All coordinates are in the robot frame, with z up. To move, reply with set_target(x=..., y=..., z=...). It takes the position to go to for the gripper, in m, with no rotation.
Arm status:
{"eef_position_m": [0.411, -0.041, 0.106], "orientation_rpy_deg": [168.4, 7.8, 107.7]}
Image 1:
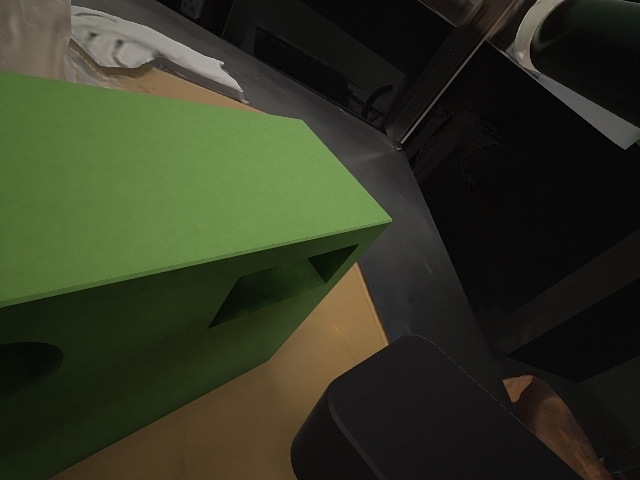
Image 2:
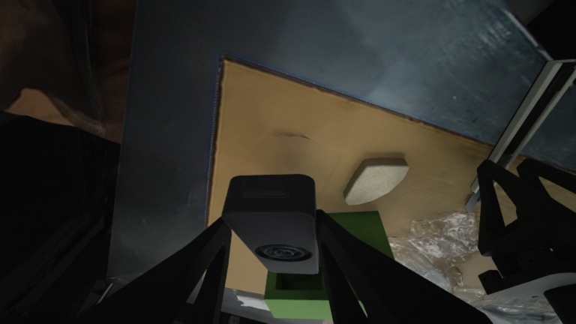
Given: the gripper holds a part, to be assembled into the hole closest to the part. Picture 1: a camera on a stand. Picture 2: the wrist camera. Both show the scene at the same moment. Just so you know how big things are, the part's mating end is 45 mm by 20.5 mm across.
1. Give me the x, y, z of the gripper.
[0.411, -0.041, 0.106]
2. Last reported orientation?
[168.4, 7.8, 107.7]
